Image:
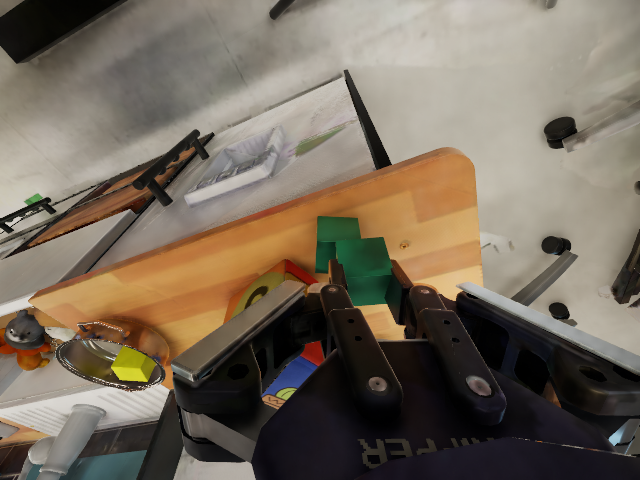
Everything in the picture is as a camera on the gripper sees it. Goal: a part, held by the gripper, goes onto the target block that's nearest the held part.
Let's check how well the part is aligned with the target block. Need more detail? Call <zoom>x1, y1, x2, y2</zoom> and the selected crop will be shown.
<zoom>290, 180, 450, 340</zoom>
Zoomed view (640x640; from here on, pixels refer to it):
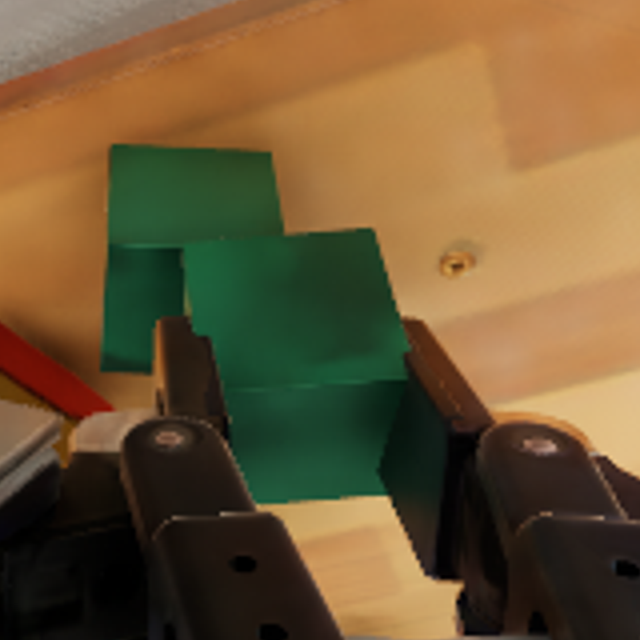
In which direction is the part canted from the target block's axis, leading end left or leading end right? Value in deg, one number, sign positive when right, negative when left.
-2
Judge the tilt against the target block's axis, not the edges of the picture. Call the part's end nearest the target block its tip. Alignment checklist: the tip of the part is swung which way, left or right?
left
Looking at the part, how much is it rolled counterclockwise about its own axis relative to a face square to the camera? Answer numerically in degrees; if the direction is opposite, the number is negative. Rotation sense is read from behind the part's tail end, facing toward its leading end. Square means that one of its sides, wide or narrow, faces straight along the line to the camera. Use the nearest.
-9
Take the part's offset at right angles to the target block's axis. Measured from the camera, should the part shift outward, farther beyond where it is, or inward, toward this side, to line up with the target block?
Outward
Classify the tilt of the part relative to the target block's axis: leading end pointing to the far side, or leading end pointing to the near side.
Near side
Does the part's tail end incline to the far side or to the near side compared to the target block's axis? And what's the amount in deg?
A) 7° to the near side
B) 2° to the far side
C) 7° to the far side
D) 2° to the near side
C
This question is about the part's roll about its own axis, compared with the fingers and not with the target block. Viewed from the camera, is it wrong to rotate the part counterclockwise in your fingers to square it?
Yes
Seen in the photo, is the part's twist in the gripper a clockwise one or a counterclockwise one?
It's a counterclockwise twist.
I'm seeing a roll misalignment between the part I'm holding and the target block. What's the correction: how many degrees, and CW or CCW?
7° CW
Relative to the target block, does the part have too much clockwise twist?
No.
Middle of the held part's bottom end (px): (275, 297)
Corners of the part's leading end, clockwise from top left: (182, 241), (374, 225), (359, 347), (187, 361)
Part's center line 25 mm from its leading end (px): (300, 425)
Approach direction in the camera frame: [0.01, -0.62, 0.78]
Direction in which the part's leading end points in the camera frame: [-0.04, -0.71, 0.71]
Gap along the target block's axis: 3 mm
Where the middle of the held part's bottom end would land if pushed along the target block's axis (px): (273, 284)
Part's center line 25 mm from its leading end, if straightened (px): (293, 413)
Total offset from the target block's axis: 15 mm
